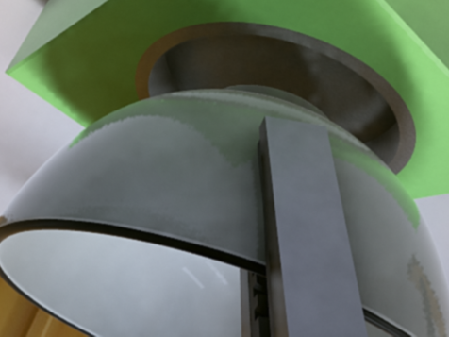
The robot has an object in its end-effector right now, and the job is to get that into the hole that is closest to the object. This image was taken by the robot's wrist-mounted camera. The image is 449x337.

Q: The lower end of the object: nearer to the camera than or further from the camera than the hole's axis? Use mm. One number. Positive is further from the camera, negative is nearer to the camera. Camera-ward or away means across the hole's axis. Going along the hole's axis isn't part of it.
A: 0.1
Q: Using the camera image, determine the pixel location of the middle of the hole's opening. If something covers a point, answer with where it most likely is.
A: [268, 121]
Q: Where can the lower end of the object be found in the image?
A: [268, 127]
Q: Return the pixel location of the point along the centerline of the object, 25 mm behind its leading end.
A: [246, 201]
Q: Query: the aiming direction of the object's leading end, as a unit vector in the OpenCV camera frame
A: [0.29, -0.80, 0.53]
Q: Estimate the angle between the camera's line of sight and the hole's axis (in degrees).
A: 57.2
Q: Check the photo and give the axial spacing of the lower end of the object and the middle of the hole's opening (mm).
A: 1.7
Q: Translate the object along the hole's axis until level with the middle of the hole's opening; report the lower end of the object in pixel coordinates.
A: [269, 122]
